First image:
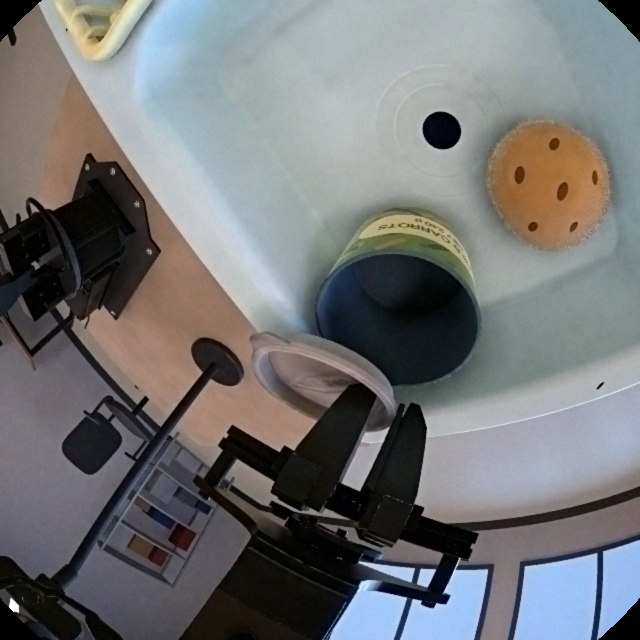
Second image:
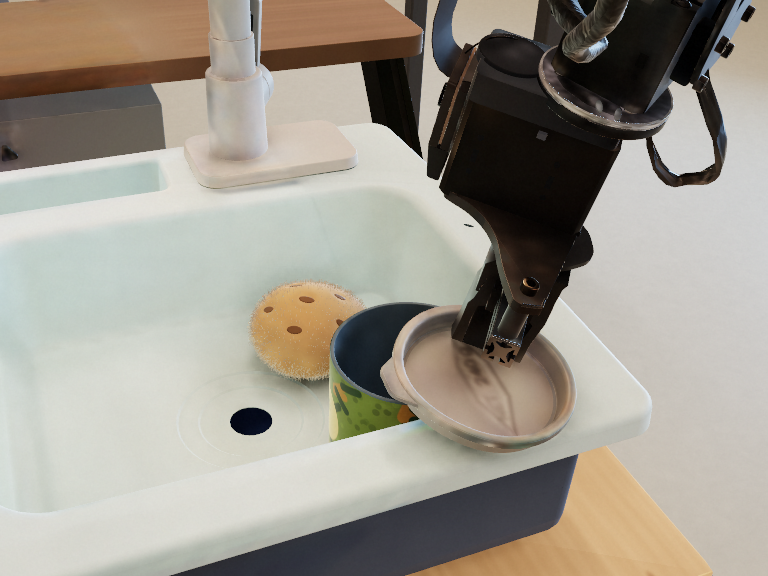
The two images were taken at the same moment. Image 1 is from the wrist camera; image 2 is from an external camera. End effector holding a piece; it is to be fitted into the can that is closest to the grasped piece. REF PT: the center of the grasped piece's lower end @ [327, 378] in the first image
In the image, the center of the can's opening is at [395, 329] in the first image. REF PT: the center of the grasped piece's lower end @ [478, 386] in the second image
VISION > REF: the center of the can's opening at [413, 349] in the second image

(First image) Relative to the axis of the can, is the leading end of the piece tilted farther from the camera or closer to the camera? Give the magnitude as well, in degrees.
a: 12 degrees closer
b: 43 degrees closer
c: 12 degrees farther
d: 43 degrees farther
a

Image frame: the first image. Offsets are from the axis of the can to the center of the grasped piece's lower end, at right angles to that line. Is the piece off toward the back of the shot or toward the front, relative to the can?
Toward the back

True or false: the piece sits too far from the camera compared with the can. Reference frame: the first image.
True
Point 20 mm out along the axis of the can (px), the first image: [387, 368]
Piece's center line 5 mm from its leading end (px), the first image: [323, 388]
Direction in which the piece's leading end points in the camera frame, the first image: [0.38, -0.72, 0.58]
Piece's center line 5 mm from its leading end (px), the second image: [482, 376]
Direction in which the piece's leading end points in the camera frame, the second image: [-0.23, 0.74, 0.64]
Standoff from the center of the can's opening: 7.3 mm
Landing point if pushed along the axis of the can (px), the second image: [475, 402]
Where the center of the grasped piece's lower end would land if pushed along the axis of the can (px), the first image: [332, 366]
